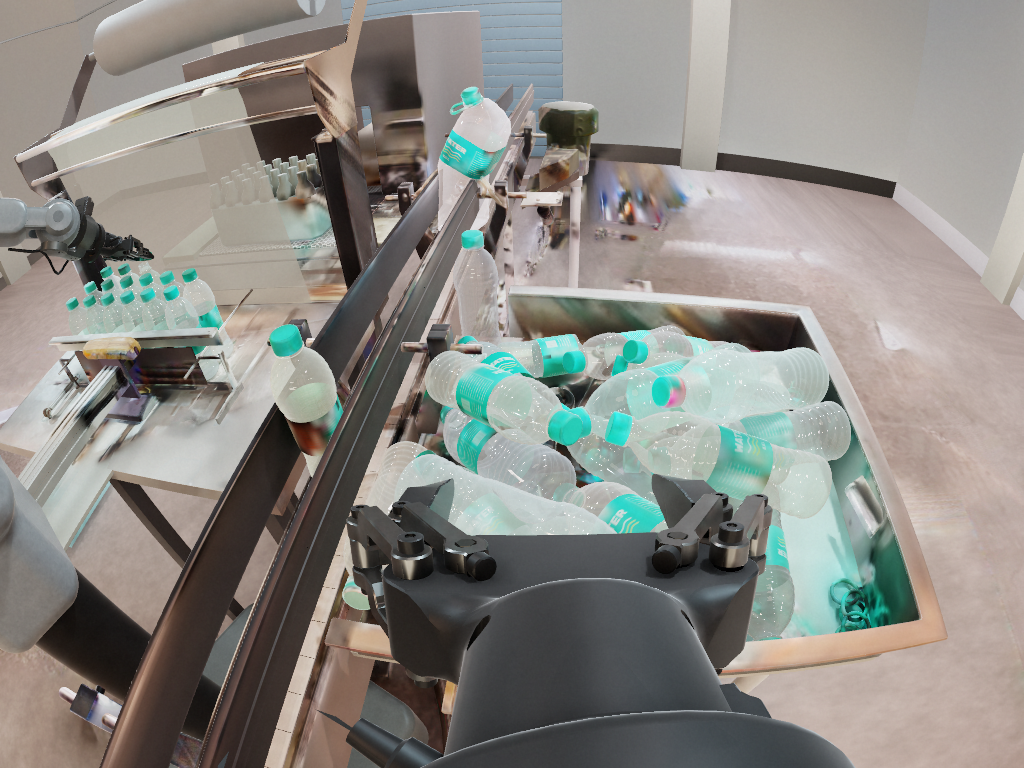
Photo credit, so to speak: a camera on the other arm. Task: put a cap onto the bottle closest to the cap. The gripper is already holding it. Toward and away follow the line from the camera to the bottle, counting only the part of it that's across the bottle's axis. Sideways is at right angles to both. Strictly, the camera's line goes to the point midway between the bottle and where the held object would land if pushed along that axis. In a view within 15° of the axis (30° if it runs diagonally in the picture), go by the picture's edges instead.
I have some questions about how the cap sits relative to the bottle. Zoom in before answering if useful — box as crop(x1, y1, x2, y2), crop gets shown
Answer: crop(100, 200, 200, 300)
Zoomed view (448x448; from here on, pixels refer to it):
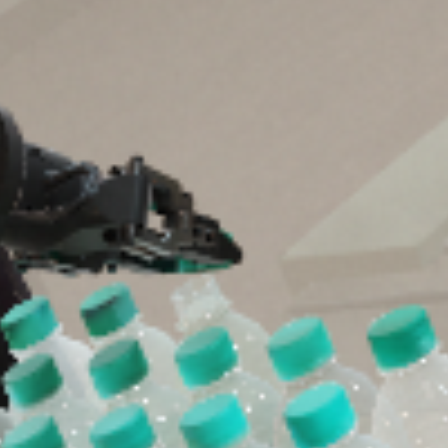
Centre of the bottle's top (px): [192, 286]
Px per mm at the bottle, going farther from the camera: 0.6
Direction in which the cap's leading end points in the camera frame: [0.05, 0.98, 0.18]
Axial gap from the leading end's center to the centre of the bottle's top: 8.7 mm
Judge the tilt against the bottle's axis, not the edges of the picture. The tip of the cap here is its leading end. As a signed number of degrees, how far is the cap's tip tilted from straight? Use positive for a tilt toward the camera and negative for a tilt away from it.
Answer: +24°
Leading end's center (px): [205, 268]
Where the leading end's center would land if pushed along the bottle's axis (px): [211, 283]
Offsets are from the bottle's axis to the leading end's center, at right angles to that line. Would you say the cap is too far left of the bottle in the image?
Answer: No
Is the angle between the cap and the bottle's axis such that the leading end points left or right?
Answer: Left
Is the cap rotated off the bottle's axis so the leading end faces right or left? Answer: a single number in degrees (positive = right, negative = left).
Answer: -20
